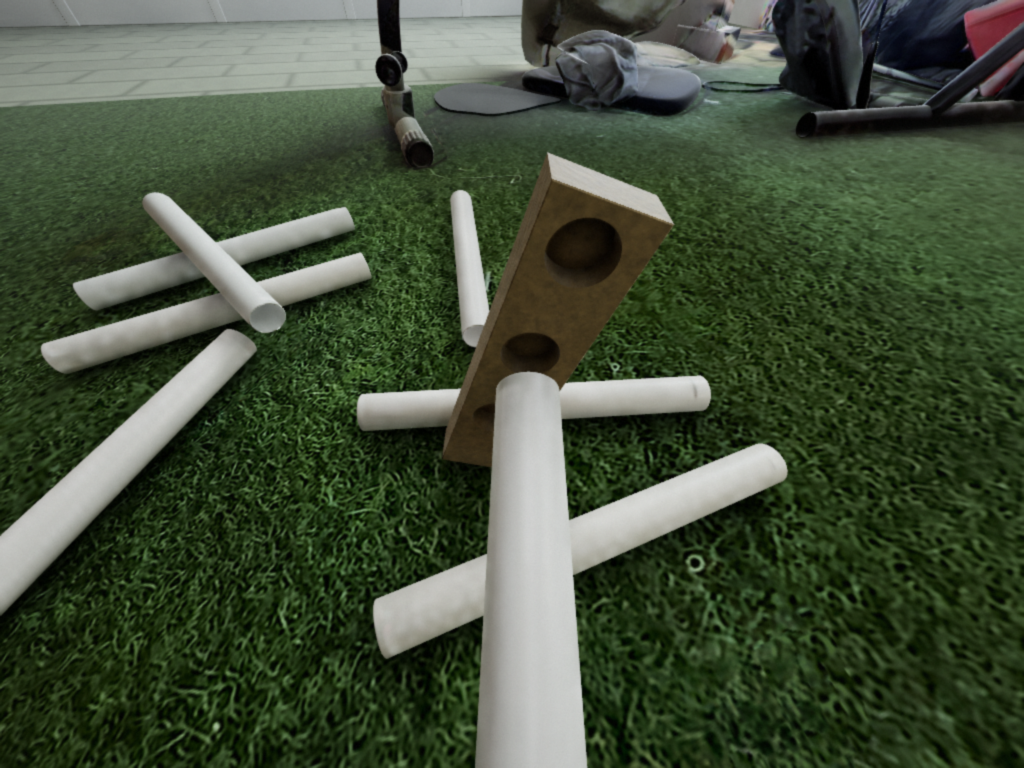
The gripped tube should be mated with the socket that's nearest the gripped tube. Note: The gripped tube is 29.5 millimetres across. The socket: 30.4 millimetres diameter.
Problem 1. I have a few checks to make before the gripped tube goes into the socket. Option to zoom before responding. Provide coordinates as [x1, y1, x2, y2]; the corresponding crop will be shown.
[320, 210, 760, 650]
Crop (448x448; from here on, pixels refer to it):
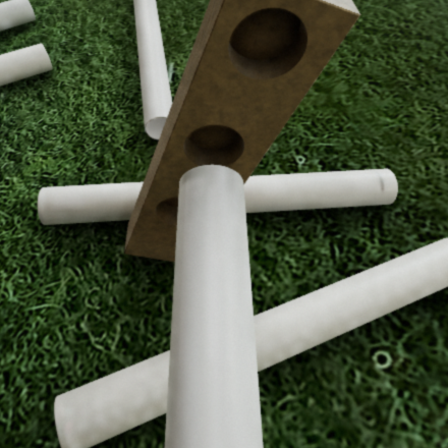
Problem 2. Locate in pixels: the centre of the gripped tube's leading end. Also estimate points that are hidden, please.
[211, 184]
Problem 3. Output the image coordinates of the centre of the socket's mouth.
[213, 147]
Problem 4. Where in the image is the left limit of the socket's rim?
[183, 149]
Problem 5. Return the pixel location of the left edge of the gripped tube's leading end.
[179, 185]
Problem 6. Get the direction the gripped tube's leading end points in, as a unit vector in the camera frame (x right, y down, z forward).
[0.02, -0.79, 0.61]
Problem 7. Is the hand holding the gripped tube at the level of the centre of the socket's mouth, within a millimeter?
No
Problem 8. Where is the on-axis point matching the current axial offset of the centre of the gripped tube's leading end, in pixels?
[215, 184]
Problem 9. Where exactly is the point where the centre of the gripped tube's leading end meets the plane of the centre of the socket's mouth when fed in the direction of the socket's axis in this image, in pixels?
[210, 148]
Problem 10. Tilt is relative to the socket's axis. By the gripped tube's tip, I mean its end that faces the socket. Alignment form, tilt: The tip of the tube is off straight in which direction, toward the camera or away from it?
The tip is off straight by 3° toward the camera.
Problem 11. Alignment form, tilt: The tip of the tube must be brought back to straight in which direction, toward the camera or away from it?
The tip must be brought back 3° away from the camera.
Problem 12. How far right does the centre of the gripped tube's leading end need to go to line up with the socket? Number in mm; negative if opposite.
1.9
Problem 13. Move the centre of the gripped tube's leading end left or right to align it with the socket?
Right
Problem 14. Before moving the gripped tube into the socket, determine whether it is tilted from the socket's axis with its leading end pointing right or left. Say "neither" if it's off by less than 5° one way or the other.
neither
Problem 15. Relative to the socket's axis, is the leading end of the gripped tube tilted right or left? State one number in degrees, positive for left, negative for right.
-1
